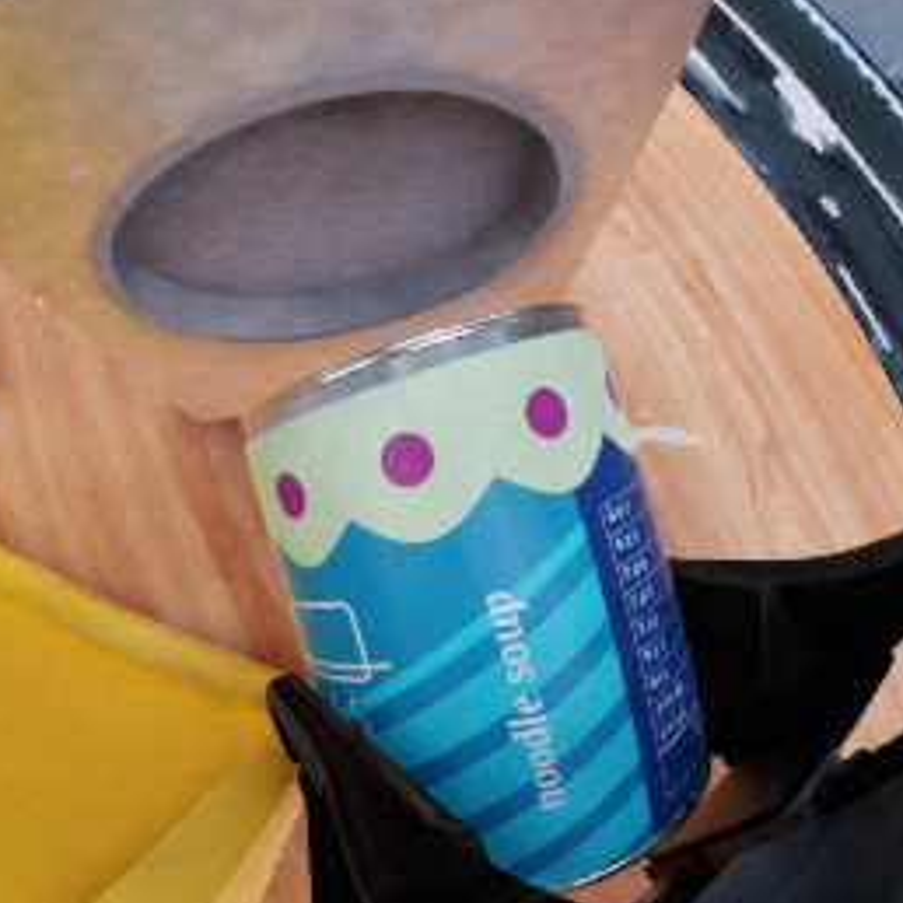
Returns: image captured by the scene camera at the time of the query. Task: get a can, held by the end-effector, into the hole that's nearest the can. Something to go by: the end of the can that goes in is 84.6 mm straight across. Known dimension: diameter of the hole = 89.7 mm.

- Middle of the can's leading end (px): (412, 372)
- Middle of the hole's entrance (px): (343, 247)
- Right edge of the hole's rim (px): (558, 194)
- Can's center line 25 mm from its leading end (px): (444, 474)
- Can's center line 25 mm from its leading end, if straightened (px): (437, 476)
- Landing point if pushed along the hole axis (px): (394, 299)

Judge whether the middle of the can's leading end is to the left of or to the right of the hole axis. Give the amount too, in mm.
8.0 mm right

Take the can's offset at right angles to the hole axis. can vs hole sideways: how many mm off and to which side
8.0 mm, right

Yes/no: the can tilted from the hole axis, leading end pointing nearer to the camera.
Yes

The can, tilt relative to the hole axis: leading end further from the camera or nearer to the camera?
Nearer

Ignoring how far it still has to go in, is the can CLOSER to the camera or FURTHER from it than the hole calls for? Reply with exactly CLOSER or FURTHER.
FURTHER
